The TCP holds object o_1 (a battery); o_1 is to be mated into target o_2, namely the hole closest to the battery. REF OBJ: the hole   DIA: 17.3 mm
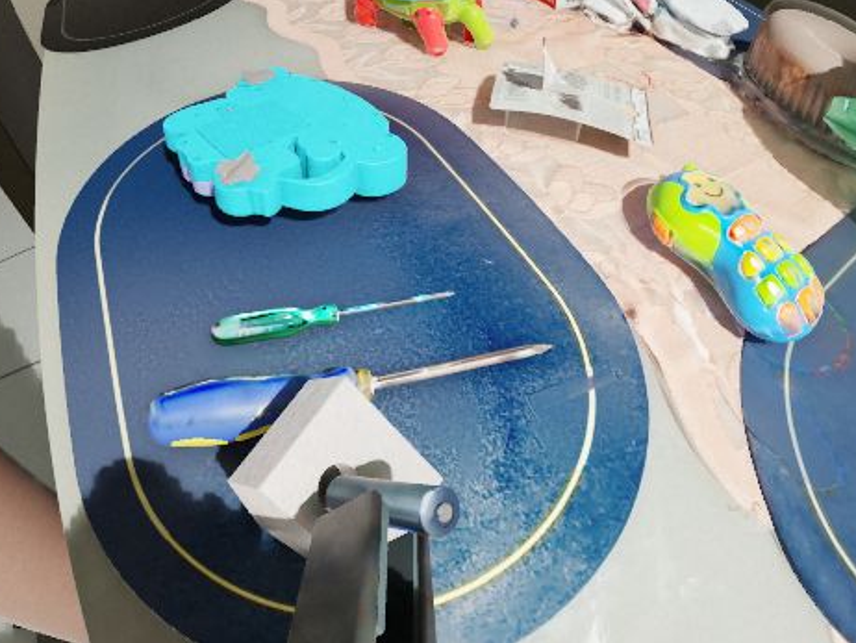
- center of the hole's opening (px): (339, 488)
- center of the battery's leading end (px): (342, 495)
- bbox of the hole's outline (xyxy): [317, 463, 361, 513]
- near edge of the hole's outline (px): (318, 484)
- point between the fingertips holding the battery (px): (372, 530)
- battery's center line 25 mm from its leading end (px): (387, 503)
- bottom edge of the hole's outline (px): (335, 513)
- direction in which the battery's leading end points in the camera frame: [-0.55, 0.16, 0.82]
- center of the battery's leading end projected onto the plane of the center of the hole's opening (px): (338, 494)
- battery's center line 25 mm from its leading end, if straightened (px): (387, 503)
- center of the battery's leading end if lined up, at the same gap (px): (344, 489)
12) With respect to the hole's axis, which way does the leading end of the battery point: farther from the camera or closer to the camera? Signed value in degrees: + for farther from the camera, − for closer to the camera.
0
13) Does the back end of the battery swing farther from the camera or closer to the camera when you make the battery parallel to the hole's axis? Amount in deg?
0 degrees
